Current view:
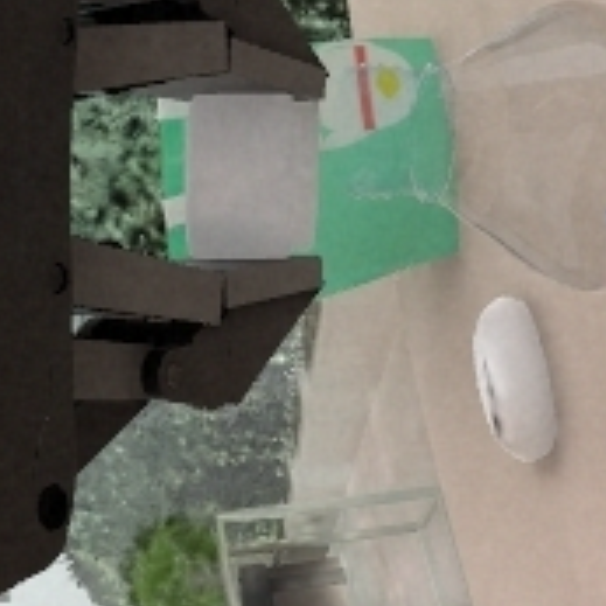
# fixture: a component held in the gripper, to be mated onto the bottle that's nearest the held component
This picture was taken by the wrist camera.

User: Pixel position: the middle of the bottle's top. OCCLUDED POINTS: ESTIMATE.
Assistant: (353, 130)

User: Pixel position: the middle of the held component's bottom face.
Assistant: (311, 175)

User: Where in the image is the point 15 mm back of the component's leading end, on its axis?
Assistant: (236, 176)

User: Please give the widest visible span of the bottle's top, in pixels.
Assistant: 135 px

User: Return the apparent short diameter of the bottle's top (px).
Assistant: 28 px

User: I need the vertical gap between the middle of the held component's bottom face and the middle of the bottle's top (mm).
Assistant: 7.9 mm

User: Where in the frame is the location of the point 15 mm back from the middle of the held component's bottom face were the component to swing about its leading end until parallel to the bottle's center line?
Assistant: (236, 176)

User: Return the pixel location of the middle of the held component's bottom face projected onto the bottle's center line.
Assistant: (314, 129)

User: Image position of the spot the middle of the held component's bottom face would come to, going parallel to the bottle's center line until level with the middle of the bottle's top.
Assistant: (349, 176)

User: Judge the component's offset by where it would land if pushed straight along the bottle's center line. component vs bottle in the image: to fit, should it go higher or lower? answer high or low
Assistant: high

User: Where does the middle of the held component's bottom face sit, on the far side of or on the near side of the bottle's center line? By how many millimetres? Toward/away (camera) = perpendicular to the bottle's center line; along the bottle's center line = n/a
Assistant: Unclear from this view: somewhere between 6.0 mm to the near side and 8.0 mm to the far side. A closer look or another angle would help.

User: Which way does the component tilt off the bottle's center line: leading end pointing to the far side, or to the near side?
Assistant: near side

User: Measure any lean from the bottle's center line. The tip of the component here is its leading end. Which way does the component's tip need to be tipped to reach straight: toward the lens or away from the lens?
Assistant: Away from the lens, by 4°.
